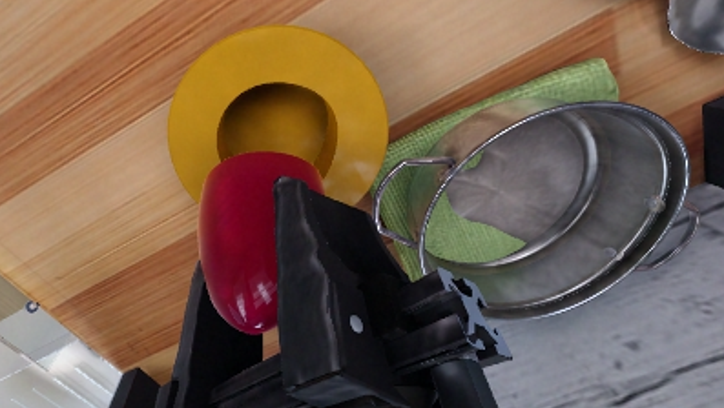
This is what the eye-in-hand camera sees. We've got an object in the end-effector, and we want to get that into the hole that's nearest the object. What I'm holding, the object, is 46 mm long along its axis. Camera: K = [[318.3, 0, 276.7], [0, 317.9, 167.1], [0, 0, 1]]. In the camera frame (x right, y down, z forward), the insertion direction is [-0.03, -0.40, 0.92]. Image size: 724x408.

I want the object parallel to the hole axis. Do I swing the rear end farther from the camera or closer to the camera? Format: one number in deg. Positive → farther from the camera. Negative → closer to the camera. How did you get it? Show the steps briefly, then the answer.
If it were straight, the object would be seen about 29° from end-on
It's seen about 49° from end-on
Its rear end leans 49 - 29 = 20° farther from the camera, so its leading end points closer to the camera
So: -20
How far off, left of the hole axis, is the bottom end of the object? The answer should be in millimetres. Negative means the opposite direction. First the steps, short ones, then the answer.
Leading end at [264, 196], hole at [279, 145]
Gap along the axis ≈ 7.5 mm
Pushed straight in, it lands at [264, 186]
Its miss has a component of 16.0 px left
Scale that way ≈ 2.8 px/mm
Offset = 16.0 / 2.8 = 5.7 mm
So: 5.7
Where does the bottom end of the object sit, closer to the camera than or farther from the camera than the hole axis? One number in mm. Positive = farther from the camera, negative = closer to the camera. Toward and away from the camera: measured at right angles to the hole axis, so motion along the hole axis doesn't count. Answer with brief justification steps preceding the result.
Leading end at [264, 196], hole at [279, 145]
Gap along the axis ≈ 7.5 mm
Pushed straight in, it lands at [264, 186]
Its miss has a component of 40.2 px farther from the camera
Scale that way ≈ 2.57 px/mm
Offset = 40.2 / 2.57 = 15.6 mm
So: 15.6
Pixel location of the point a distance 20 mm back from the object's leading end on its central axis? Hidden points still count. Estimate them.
[265, 246]
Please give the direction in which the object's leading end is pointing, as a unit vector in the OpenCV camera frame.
[-0.05, -0.69, 0.72]
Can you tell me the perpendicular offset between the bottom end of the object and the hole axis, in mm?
16.6
